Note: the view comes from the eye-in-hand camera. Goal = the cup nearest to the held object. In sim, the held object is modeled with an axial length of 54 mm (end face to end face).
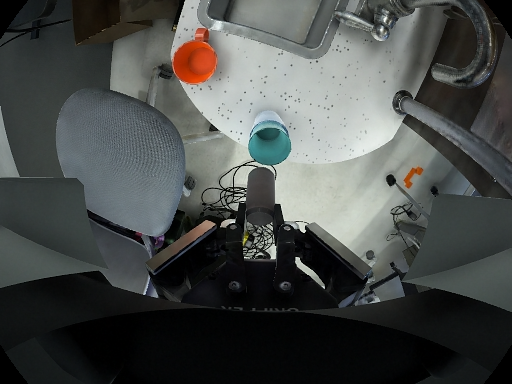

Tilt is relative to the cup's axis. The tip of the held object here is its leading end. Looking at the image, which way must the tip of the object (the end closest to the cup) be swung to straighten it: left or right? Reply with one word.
left

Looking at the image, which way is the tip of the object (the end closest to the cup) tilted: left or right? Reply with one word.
right

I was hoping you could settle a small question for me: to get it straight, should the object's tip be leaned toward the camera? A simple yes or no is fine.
No

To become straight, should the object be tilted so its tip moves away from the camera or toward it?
It should be tilted so its tip moves away from the camera.

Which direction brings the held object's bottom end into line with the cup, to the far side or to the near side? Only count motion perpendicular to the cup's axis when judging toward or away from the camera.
Near side

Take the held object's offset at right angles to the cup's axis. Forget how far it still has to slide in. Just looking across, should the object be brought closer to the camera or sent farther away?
closer
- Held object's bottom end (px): (261, 174)
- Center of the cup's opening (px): (269, 147)
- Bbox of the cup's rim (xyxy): [249, 128, 290, 164]
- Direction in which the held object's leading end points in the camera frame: [0.05, -0.78, 0.63]
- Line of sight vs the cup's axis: 26°

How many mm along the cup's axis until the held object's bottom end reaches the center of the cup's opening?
Unclear from this far: probably 12 to 36 mm. A closer look would settle it.
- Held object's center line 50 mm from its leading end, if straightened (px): (261, 207)
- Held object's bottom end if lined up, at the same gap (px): (270, 159)
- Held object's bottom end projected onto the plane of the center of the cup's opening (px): (261, 162)
